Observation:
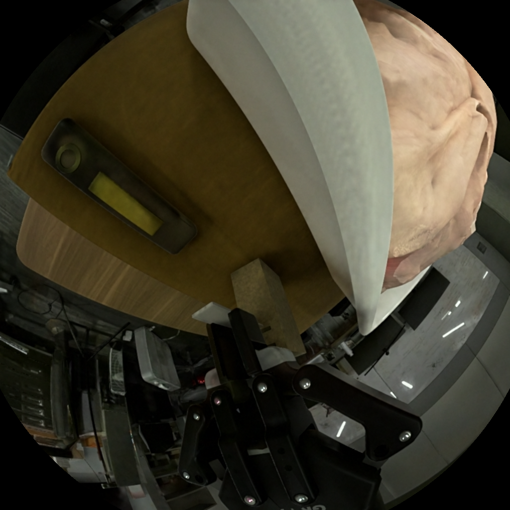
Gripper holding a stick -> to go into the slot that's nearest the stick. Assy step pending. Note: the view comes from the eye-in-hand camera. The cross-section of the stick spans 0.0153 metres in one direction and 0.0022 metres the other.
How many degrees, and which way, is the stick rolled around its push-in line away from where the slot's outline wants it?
6.6° counterclockwise.

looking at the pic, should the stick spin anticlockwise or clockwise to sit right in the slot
clockwise

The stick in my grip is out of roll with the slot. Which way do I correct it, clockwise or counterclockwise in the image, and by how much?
Clockwise, by 6.6°.

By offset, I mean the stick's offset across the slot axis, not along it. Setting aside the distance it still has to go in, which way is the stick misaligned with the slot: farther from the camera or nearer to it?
Farther

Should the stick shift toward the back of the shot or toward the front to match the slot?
Toward the front
